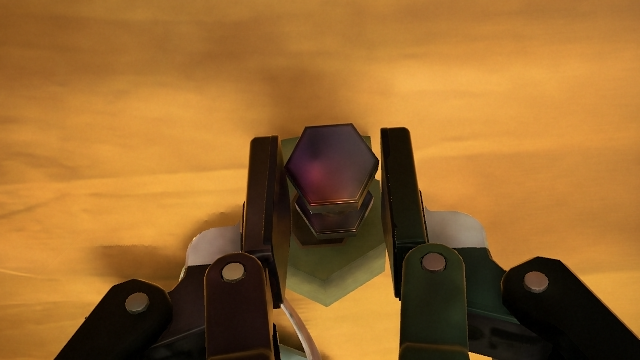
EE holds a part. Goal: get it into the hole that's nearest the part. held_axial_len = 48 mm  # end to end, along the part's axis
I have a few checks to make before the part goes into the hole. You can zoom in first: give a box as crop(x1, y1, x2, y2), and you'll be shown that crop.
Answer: crop(240, 10, 510, 280)
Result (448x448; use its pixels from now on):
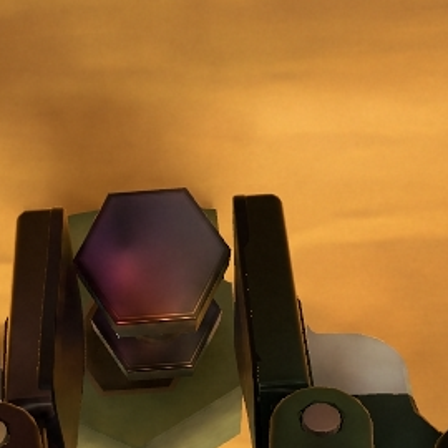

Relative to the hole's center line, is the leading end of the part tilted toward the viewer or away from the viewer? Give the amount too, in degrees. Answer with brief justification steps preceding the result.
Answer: If it were straight, the part would be seen about 30° from end-on
It's seen about 12° from end-on
Its back end leans 30 - 12 = 18° toward the viewer, so its leading end points away from the viewer
Final answer: Away, 18°

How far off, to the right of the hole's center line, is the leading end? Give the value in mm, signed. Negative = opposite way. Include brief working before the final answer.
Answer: Leading end at (157, 326), hole at (133, 339)
Gap along the axis ≈ 3.3 mm
Pushed straight in, it lands at (157, 335)
Its miss has a component of 24.4 px to the right
Scale that way ≈ 5.45 px/mm
Offset = 24.4 / 5.45 = 4.5 mm
Final answer: 4.5

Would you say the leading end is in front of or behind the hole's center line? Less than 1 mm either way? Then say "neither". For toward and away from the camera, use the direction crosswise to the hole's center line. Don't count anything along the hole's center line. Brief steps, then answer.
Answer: Leading end at (157, 326), hole at (133, 339)
Gap along the axis ≈ 3.3 mm
Pushed straight in, it lands at (157, 335)
Its miss has a component of 1.9 px away from the viewer
Scale that way ≈ 4.75 px/mm
Offset = 1.9 / 4.75 = 0.4 mm
Final answer: neither
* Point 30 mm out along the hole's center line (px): (124, 248)
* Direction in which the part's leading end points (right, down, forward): [0.04, 0.25, 0.97]
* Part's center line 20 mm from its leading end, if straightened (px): (153, 266)
